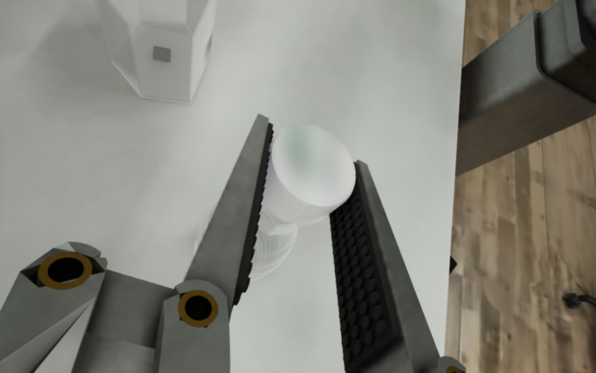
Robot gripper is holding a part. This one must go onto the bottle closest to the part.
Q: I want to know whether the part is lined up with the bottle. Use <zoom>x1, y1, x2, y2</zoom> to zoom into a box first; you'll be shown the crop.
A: <zoom>240, 130, 380, 270</zoom>
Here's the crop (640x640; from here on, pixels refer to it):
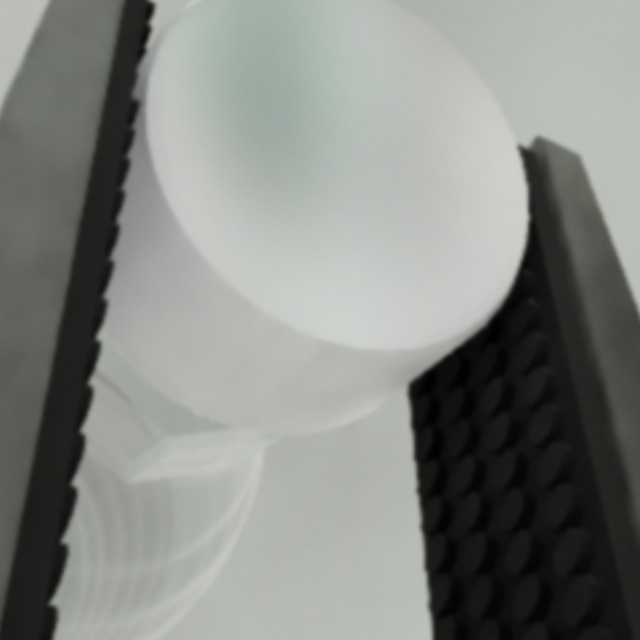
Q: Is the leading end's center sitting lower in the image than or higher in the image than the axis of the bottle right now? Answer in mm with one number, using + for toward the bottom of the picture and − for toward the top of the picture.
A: -1.3
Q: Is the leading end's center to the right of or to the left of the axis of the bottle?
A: right
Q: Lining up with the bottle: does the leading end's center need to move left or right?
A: left
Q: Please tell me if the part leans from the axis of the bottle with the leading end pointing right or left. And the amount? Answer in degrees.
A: 5° left
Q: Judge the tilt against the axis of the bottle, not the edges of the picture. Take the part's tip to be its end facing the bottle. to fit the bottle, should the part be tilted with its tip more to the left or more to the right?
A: right
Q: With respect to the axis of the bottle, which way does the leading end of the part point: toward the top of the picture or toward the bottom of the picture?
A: down
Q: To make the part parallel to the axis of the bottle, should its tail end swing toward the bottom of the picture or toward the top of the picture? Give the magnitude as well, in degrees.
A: 8° down
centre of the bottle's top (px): (200, 306)
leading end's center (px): (249, 256)
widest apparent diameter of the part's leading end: 384 px
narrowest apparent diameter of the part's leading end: 312 px
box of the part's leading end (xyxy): [65, 90, 418, 439]
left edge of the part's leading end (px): (64, 226)
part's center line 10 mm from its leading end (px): (299, 202)
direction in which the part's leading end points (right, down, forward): [-0.41, 0.42, 0.81]
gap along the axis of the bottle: 11.0 mm
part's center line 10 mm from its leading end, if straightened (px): (289, 216)
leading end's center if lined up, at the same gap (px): (237, 269)
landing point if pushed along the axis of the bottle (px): (212, 293)
